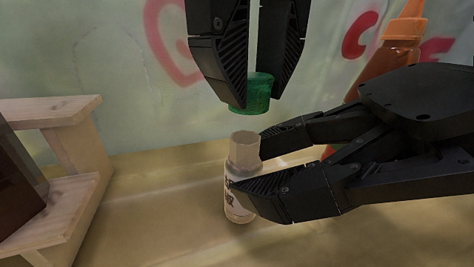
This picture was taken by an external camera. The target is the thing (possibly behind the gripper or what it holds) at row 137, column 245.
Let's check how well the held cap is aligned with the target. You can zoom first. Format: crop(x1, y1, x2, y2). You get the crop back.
crop(190, 50, 300, 160)
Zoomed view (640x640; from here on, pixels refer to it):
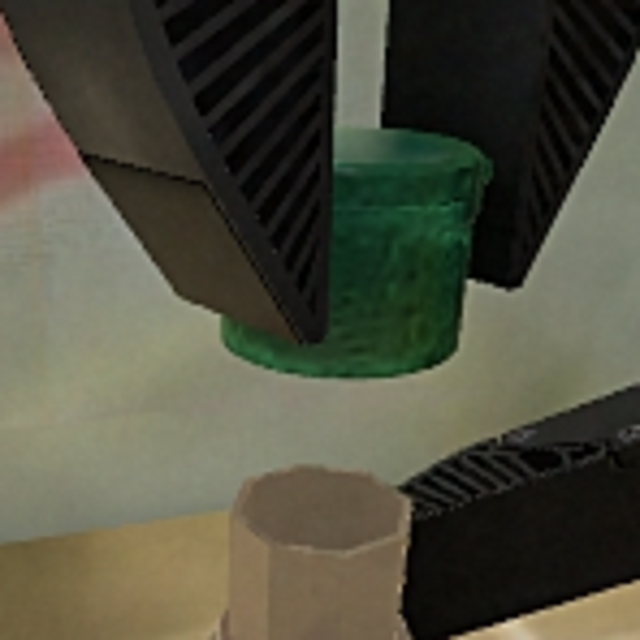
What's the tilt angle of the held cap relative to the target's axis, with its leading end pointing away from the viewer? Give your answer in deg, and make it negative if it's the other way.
-1
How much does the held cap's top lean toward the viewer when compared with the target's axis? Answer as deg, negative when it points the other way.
-1
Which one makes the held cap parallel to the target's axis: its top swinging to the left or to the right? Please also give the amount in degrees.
1° right
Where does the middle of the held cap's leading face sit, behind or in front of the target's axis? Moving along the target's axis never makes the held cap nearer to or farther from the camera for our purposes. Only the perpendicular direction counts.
Behind
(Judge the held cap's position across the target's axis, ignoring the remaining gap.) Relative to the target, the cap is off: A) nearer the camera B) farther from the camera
B
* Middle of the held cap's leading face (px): (338, 337)
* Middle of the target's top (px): (323, 506)
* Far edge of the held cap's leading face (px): (340, 302)
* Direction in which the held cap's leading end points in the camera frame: [-0.02, 0.88, 0.47]
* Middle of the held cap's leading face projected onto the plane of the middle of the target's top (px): (327, 494)
